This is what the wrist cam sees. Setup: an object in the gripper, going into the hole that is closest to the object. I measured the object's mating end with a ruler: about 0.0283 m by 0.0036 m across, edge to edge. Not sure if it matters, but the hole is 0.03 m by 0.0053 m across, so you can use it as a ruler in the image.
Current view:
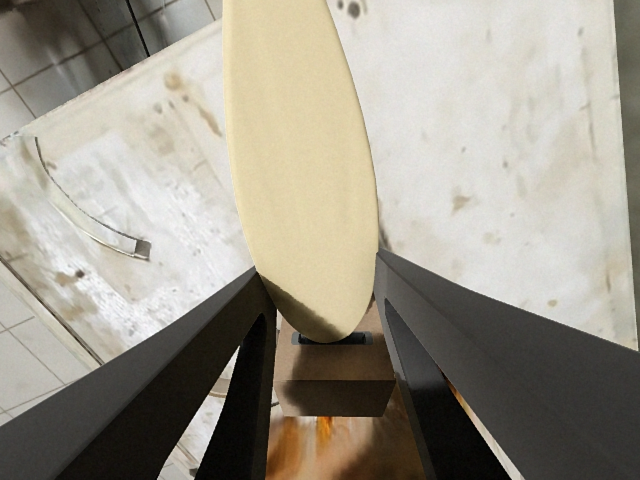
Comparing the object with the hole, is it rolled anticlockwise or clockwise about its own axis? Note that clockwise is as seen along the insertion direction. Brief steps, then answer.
Across its leading end, its midline runs from [320, 340] to [344, 335]
Matched to the hole, that would run from [320, 338] to [344, 337]
So it's rolled about 9° anticlockwise
Final answer: anticlockwise
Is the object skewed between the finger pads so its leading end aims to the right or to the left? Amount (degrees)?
1° left
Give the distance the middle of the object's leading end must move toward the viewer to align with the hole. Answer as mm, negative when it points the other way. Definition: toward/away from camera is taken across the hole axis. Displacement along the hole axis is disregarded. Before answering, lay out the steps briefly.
Leading end at [332, 338], hole at [331, 338]
Gap along the axis ≈ 6.0 mm
Pushed straight in, it lands at [332, 345]
Its miss has a component of 7.7 px toward the viewer
Scale that way ≈ 2.18 px/mm
Offset = 7.7 / 2.18 = 3.5 mm
Final answer: -3.5
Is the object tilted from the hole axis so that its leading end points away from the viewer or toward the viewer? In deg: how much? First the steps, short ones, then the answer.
If it were straight, the object would be seen about 30° from end-on
It's seen about 23° from end-on
Its rear end leans 30 - 23 = 7° toward the viewer, so its leading end points away from the viewer
Final answer: 7° away
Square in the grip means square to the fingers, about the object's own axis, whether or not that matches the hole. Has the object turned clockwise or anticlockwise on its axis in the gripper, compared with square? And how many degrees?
5° anticlockwise
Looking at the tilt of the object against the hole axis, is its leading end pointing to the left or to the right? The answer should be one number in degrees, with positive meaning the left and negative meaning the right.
-4
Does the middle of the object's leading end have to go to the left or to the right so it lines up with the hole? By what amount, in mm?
0.2 mm left
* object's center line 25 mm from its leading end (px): [326, 307]
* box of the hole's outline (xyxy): [297, 332, 366, 343]
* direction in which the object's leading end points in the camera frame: [0.11, 0.72, 0.68]
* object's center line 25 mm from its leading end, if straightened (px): [332, 299]
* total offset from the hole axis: 3.6 mm
